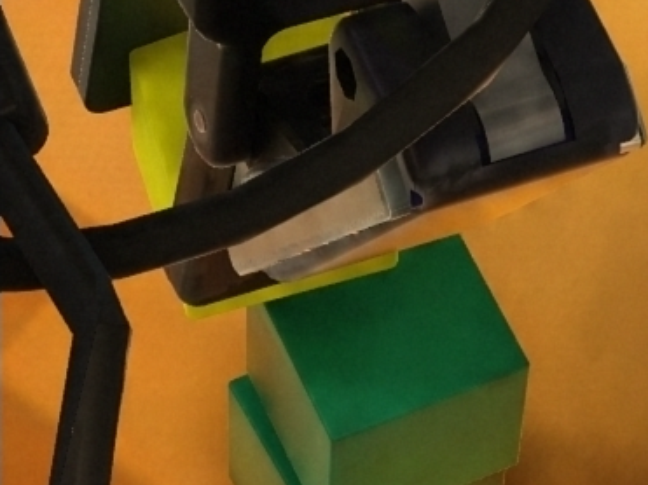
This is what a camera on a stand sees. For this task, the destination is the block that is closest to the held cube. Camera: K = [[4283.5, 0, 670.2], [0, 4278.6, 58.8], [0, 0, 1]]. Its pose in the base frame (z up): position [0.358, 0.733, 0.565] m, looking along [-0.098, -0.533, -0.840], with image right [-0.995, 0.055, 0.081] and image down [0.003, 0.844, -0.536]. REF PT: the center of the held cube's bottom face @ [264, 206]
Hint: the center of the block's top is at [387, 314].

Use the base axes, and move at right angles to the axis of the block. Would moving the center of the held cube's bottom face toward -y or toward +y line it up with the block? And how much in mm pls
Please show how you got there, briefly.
Move to the right ≈ 16.9 mm, along [-1.00, 0.04, 0.00]
Move away from the viewer ≈ -11.7 mm, along [-0.04, -1.00, 0.00]
y: 16.9 × 0.04 + -11.7 × -1.0 = 12.4 mm
Final answer: 12.4 mm +y
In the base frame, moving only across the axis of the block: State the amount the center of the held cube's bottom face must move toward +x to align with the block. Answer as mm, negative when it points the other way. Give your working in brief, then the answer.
Move to the right ≈ 16.9 mm, along [-1.00, 0.04, 0.00]
Move away from the viewer ≈ -11.7 mm, along [-0.04, -1.00, 0.00]
x: 16.9 × -1.0 + -11.7 × -0.04 = -16.4 mm
Final answer: -16.4
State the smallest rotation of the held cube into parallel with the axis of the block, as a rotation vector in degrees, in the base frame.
[-1, -1, 0]
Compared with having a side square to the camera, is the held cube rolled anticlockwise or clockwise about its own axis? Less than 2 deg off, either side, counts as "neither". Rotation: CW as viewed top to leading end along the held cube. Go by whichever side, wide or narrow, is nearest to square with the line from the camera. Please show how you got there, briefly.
Across its leading end, its midline runs from [159, 233] to [368, 180]
Square to the camera, that would run from [155, 209] to [373, 203]
So it's rolled about 15° anticlockwise
Final answer: Anticlockwise
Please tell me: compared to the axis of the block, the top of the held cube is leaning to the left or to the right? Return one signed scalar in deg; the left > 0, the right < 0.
1
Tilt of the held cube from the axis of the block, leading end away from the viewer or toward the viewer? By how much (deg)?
1 deg toward
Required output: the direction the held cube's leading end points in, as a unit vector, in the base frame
[-0.01, 0.01, -1.00]
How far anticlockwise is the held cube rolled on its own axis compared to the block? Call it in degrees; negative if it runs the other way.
-7
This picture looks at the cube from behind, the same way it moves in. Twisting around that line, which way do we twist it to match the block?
Counterclockwise.
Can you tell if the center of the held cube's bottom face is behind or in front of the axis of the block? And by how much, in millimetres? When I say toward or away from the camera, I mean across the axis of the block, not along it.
11.7 mm behind
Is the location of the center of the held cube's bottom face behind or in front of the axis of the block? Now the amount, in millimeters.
11.7 mm behind
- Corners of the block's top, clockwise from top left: [243, 264], [442, 191], [533, 364], [331, 443]
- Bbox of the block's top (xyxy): [243, 191, 533, 443]
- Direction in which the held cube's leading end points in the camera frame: [-0.07, 0.54, 0.84]
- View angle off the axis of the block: 29 deg
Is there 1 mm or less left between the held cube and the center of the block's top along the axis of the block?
No
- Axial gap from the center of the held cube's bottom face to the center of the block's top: 8.0 mm
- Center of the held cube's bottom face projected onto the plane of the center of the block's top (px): [264, 236]
